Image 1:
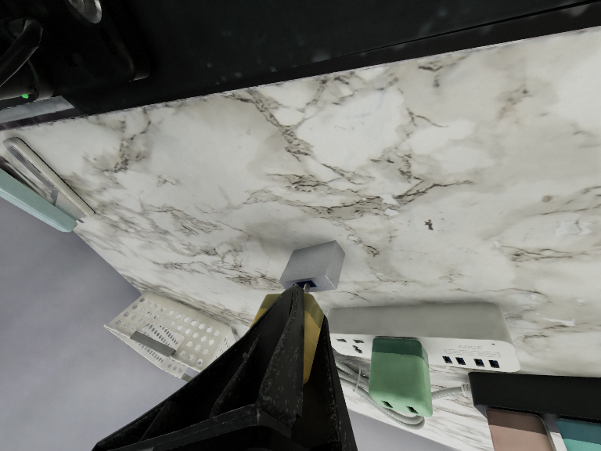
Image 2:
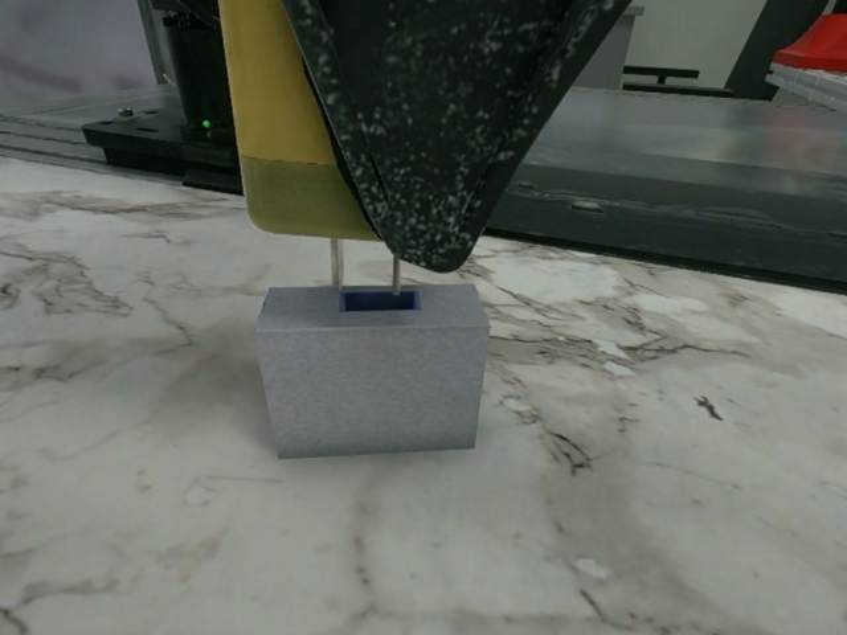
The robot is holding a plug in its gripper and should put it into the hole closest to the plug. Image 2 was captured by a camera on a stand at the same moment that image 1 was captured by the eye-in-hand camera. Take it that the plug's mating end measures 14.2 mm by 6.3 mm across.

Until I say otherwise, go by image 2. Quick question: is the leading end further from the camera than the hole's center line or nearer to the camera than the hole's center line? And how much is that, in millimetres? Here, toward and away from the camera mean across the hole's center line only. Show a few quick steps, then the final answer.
Image 2: leading end at (367, 289), hole at (379, 301)
Image 1: leading end at (301, 284), hole at (306, 284)
Let g be the gap along the axis, d the offset away from image 2's camera, and s the offset to the right in image 2
s ≈ -2.6 mm
In image 2 it looks 2.5 mm out along the axis: 0.86 g + 0.52 d + 0.01 s = 2.5
In image 1 it looks 1.5 mm out along the axis: 0.86 g - 0.36 d - 0.37 s = 1.5
Solving: g = 1.6 mm, d = 2.3 mm
=> Further, 2.3 mm

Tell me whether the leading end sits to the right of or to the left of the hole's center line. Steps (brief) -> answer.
Leading end at (367, 289), hole at (379, 301)
Gap along the axis ≈ 1.6 mm
Pushed straight in, it lands at (367, 296)
Its miss has a component of 12.0 px to the left
Scale that way ≈ 4.6 px/mm
Offset = 12.0 / 4.6 = 2.6 mm
=> Left

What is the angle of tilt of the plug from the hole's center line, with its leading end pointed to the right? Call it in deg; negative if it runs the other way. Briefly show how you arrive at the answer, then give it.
Leading end at (367, 289)
10 mm back along its center line: (367, 247)
If it were straight, that would be at (365, 247)
The difference has a component of 1.8 px to the right
At about 4.86 px/mm, that's 1.8 / 4.86 = 0.4 mm
Its rear end leans asin(0.4 / 10) = 2° that way, so its leading end points to the left
=> -2

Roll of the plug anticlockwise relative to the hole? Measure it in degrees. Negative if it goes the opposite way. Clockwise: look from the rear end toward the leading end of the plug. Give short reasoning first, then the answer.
Across its leading end, its midline runs from (335, 287) to (399, 292)
Matched to the hole, that would run from (334, 289) to (399, 290)
So it's rolled about 8° clockwise
=> -8
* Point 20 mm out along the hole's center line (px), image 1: (297, 307)
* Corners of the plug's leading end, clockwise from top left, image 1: (292, 282), (307, 282), (310, 286), (295, 287)
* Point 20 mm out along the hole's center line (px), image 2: (377, 212)
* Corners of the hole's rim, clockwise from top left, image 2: (344, 293), (413, 291), (416, 309), (343, 311)
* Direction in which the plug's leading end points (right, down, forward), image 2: [-0.07, 0.85, 0.53]
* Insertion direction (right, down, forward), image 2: [-0.03, 0.84, 0.54]
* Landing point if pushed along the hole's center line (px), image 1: (301, 283)

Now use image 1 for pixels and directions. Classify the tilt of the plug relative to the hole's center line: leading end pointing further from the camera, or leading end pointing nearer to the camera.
Further

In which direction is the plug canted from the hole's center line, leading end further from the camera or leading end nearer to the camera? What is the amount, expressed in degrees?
Further, 2°
